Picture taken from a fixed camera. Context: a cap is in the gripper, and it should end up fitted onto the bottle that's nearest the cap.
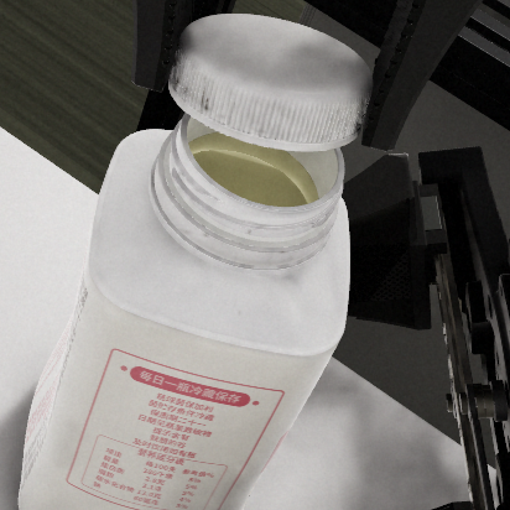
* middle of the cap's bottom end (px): (265, 102)
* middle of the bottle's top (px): (263, 146)
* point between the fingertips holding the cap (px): (266, 99)
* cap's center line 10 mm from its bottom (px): (276, 57)
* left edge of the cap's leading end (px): (170, 76)
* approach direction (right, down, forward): [-0.26, 0.69, 0.67]
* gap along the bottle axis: 8.9 mm
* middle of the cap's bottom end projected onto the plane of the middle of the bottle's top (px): (252, 134)
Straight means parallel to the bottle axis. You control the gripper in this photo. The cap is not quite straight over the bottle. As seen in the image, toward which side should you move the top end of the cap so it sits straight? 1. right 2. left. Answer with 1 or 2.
1
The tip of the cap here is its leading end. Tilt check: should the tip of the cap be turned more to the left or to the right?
left
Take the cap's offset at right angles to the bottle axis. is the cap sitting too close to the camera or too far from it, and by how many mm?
too far from the camera, 2.2 mm
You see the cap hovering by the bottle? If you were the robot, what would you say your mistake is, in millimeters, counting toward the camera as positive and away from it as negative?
-2.2 mm
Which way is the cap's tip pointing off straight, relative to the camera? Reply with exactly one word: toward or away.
toward
